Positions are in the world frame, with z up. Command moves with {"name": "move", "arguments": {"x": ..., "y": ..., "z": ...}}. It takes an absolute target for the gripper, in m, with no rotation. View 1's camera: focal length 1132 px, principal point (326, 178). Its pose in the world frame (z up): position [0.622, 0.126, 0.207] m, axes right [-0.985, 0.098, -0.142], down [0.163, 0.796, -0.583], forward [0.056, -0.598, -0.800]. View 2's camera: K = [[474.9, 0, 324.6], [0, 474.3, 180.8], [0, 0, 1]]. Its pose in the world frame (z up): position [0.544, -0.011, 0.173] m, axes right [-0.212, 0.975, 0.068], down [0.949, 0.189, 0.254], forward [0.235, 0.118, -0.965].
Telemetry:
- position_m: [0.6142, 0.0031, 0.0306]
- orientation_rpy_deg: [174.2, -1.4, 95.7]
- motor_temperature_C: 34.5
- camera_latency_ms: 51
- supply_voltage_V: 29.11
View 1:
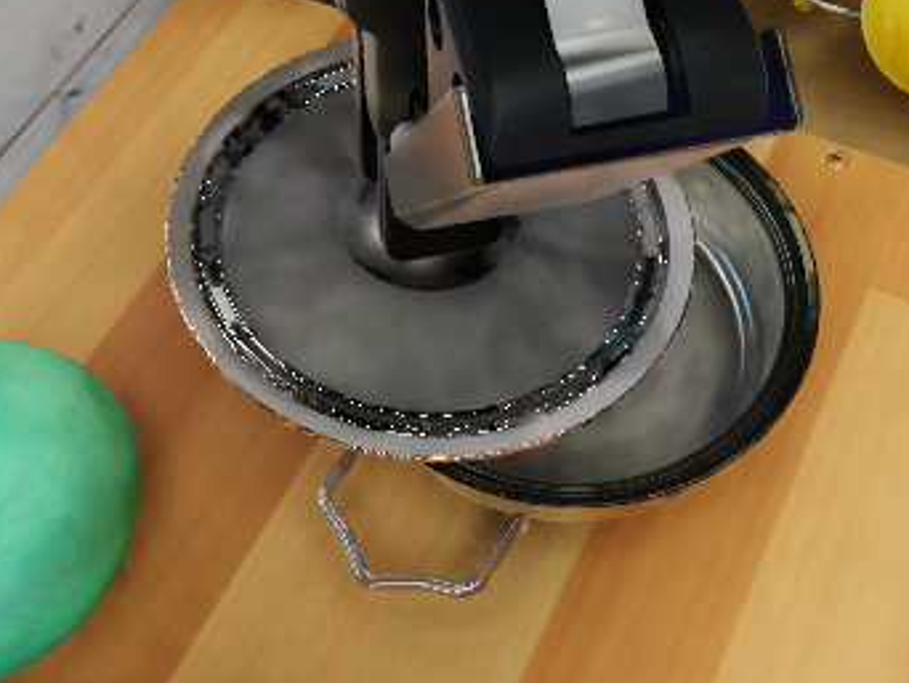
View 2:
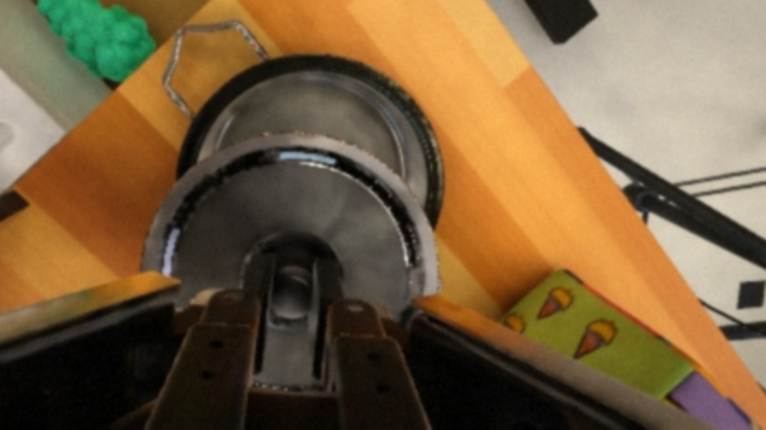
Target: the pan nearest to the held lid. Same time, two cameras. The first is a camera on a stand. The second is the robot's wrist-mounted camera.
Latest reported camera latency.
51 ms
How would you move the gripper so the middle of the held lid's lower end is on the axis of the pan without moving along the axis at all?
{"name": "move", "arguments": {"x": 0.5882, "y": 0.0055, "z": 0.0306}}
